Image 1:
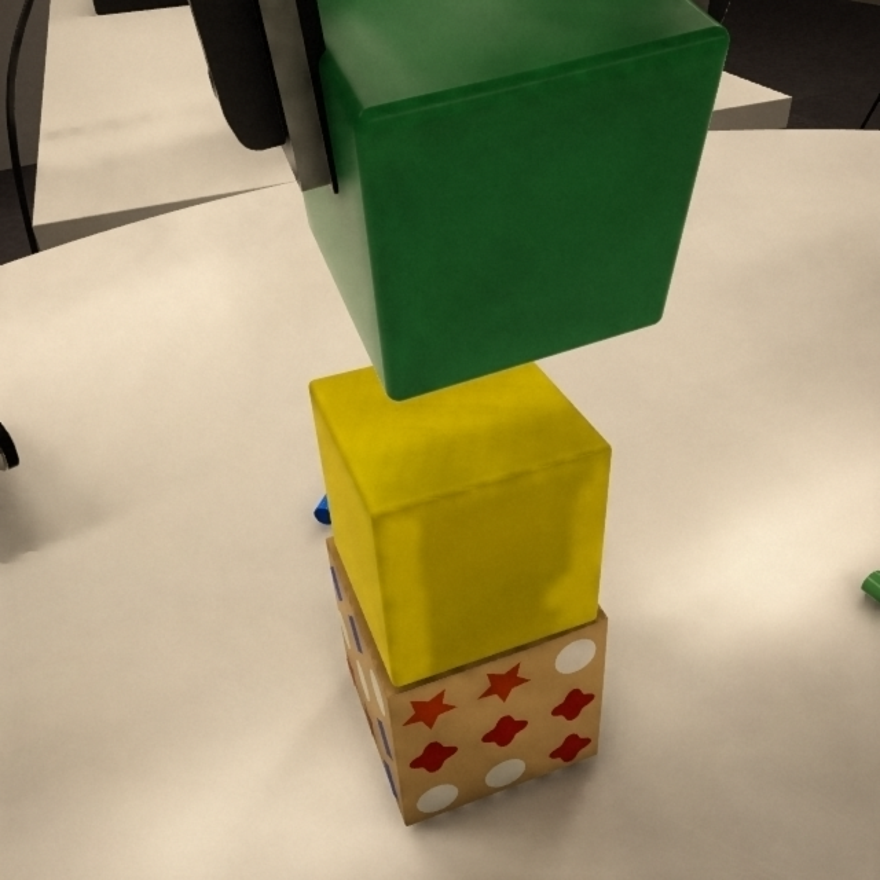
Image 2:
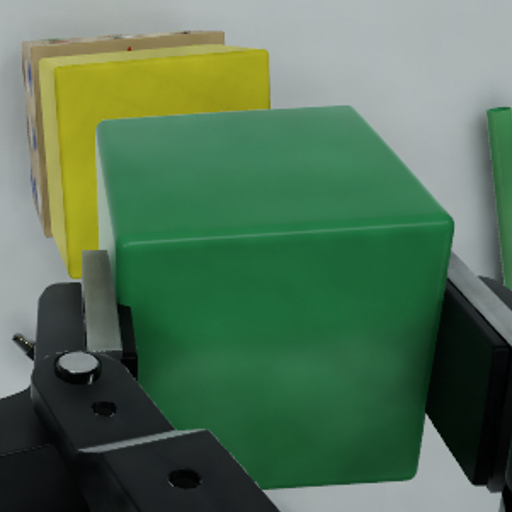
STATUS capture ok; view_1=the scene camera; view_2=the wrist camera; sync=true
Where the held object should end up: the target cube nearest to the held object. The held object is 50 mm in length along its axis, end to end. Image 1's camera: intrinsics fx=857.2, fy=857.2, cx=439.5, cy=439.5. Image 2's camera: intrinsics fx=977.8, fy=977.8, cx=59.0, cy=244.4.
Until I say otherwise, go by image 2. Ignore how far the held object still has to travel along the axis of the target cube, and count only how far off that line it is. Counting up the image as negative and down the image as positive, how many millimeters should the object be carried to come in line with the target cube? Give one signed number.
-7.0 mm
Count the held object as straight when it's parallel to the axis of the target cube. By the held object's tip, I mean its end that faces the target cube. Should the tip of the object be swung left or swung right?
It should be swung left.
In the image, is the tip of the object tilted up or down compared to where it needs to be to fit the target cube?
up
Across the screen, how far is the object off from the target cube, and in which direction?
4.1 mm to the right
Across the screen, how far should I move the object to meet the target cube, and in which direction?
4.1 mm to the left
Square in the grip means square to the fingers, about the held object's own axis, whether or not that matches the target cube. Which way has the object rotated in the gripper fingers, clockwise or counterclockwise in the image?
Counterclockwise
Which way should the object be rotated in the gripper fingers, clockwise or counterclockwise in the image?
Clockwise
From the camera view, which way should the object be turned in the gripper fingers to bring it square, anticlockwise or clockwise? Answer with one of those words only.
clockwise
